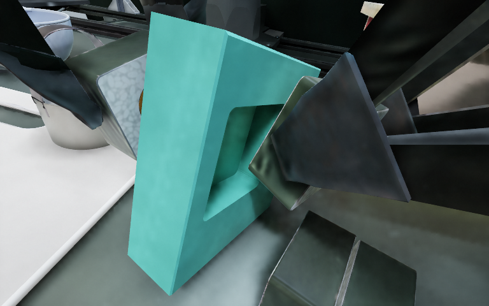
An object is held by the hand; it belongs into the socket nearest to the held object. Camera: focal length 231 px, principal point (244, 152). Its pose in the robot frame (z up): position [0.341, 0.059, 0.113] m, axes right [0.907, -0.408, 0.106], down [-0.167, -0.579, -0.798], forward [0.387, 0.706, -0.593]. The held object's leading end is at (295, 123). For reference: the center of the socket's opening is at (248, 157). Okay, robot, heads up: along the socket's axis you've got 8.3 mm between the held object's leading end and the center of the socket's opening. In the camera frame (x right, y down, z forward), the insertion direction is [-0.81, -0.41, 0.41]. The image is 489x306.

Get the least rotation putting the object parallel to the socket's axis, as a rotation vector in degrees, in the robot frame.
[-9, -5, 10]
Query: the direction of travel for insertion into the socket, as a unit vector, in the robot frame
[-0.51, 0.86, 0.00]
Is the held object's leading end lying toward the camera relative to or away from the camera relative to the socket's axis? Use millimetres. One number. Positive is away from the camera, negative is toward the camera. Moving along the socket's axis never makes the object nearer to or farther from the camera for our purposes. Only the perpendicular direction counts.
7.7
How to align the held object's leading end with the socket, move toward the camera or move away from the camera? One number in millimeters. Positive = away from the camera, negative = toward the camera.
-7.7
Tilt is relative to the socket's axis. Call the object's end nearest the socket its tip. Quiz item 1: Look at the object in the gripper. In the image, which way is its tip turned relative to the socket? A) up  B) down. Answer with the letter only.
A
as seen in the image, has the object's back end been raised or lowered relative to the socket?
it's been lowered.
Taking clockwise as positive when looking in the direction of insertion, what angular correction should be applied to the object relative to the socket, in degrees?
3°
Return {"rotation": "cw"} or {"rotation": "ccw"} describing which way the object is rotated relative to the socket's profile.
{"rotation": "ccw"}
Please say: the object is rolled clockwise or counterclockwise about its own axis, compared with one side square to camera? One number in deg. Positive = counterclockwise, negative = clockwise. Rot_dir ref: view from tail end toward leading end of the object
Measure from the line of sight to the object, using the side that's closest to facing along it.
20
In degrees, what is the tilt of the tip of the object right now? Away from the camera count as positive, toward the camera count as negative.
+3°
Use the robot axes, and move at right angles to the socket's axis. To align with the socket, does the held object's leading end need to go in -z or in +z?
-z
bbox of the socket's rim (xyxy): [201, 103, 286, 224]
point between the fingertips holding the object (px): (311, 152)
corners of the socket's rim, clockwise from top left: (230, 106), (286, 103), (258, 186), (201, 224)
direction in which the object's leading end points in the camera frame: [-0.66, -0.62, 0.42]
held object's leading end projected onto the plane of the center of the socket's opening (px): (276, 115)
